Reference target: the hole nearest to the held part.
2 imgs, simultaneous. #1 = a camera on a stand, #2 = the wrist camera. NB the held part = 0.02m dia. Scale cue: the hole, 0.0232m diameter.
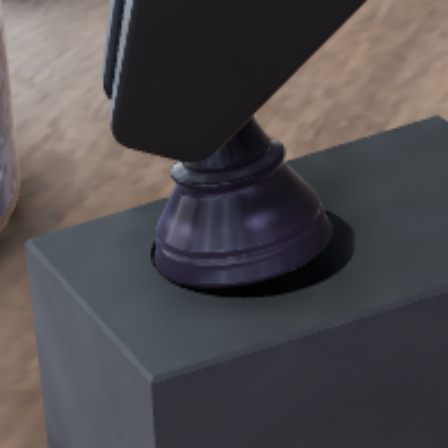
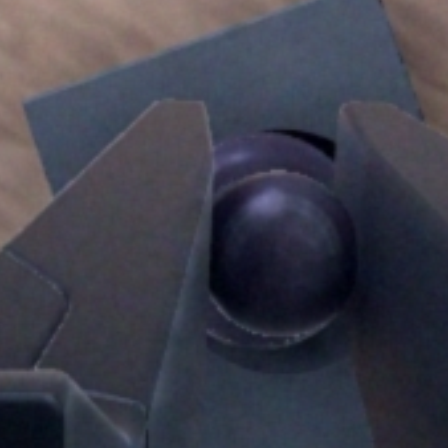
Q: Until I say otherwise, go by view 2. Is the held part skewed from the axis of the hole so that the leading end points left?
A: yes

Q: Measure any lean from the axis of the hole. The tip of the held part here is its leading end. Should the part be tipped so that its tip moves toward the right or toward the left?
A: Its tip should move toward the right.

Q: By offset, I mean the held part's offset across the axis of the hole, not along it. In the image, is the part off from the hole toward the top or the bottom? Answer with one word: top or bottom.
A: top

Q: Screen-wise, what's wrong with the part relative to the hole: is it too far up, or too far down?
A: It's too far up on the screen.

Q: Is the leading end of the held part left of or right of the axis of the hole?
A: left

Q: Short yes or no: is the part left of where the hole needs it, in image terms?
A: Yes

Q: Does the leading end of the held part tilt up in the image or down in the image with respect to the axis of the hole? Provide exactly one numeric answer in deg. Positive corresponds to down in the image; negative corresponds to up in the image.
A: 7

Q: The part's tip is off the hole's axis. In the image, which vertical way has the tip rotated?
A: Down
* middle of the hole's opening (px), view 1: (251, 246)
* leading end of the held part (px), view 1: (241, 246)
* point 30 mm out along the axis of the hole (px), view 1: (247, 2)
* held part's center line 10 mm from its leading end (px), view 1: (228, 168)
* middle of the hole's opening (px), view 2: (281, 250)
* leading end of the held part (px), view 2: (260, 238)
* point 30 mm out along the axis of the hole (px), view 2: (280, 321)
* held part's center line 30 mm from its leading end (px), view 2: (283, 256)
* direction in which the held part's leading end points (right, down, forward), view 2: [-0.03, 0.20, 0.98]
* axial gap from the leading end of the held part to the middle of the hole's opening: 1.3 mm
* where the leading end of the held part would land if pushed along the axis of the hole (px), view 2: (260, 236)
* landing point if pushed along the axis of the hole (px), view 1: (241, 256)

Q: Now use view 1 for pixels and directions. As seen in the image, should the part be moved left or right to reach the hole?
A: Right

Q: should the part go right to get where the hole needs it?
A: yes
